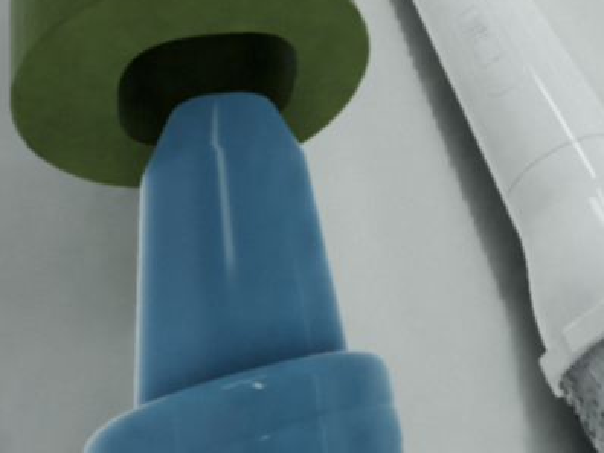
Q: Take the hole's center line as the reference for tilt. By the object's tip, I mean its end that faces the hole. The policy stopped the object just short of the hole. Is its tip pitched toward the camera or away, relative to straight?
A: Its tip is pitched toward the camera.
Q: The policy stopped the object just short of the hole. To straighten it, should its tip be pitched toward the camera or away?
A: Its tip should be pitched away from the camera.
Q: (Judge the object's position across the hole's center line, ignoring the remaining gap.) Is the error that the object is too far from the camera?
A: Yes
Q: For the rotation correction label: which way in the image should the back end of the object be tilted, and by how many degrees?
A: Right, 7°
